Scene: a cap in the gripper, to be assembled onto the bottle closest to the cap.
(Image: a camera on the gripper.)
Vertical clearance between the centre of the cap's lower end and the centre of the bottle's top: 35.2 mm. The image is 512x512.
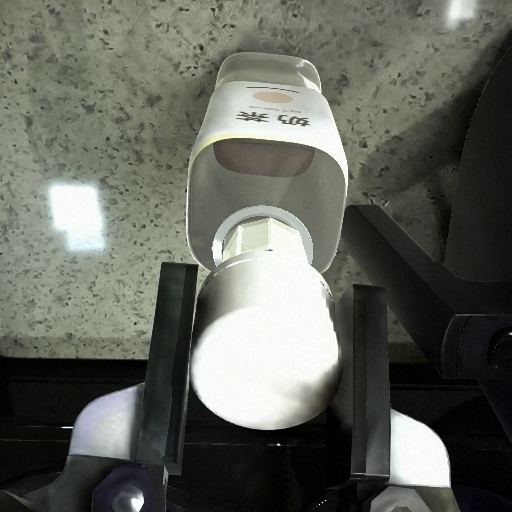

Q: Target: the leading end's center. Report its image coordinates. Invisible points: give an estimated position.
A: [265, 309]

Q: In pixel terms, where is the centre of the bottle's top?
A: [265, 285]

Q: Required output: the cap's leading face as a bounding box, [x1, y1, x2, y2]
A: [197, 248, 334, 364]

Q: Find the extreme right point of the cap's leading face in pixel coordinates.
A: [335, 309]

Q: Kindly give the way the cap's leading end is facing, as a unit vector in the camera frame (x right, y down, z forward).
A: [0.01, -0.48, 0.88]

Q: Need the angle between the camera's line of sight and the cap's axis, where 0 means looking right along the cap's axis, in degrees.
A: 34°

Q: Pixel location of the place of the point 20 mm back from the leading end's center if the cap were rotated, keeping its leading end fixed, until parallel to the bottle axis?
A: [266, 365]

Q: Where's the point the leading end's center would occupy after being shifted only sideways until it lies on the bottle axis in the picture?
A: [267, 361]

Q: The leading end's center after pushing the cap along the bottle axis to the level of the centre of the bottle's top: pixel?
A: [264, 240]

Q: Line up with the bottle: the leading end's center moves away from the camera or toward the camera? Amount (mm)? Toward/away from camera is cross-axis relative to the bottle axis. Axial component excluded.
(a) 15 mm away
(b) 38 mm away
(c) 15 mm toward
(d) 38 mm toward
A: a

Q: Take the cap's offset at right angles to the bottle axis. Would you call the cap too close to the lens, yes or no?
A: Yes

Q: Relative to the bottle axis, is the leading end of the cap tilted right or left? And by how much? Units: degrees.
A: 0°

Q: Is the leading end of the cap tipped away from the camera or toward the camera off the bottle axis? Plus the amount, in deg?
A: toward, 1°
